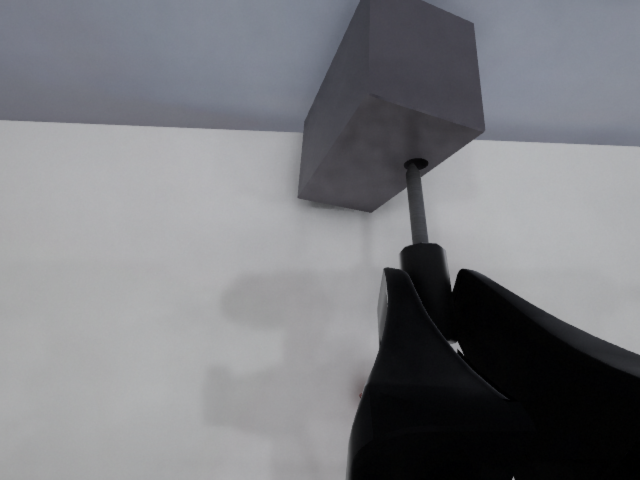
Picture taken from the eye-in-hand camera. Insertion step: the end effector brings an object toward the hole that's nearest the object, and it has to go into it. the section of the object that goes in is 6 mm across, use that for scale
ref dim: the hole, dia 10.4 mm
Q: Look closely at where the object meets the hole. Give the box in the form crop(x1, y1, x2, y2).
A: crop(360, 140, 460, 240)
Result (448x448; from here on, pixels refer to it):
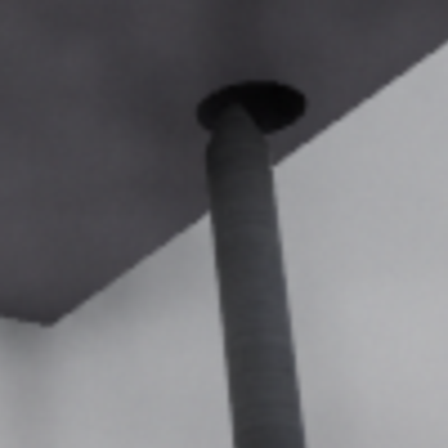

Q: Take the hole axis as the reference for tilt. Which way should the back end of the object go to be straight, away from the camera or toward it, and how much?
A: Away from the camera, 6 degrees.

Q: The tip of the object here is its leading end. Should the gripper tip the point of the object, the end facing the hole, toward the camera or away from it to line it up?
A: Toward the camera

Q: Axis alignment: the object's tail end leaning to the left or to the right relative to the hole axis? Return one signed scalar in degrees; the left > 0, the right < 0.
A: -4

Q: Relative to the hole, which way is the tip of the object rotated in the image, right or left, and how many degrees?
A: Left, 4 degrees

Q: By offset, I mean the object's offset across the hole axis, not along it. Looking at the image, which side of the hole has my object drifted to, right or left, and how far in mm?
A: Left, 2 mm

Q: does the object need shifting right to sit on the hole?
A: yes

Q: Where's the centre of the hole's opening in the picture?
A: (250, 110)

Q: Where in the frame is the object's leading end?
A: (232, 109)

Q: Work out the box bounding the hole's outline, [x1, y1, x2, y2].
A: [195, 81, 306, 137]

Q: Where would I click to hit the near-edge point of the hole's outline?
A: (249, 81)

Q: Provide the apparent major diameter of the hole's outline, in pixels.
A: 112

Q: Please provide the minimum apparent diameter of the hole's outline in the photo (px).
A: 55

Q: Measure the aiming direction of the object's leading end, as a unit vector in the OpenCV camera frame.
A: [0.03, -0.92, 0.40]

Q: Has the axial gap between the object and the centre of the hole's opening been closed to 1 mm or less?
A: yes

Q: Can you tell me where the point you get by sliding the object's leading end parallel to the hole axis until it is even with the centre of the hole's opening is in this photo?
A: (232, 102)
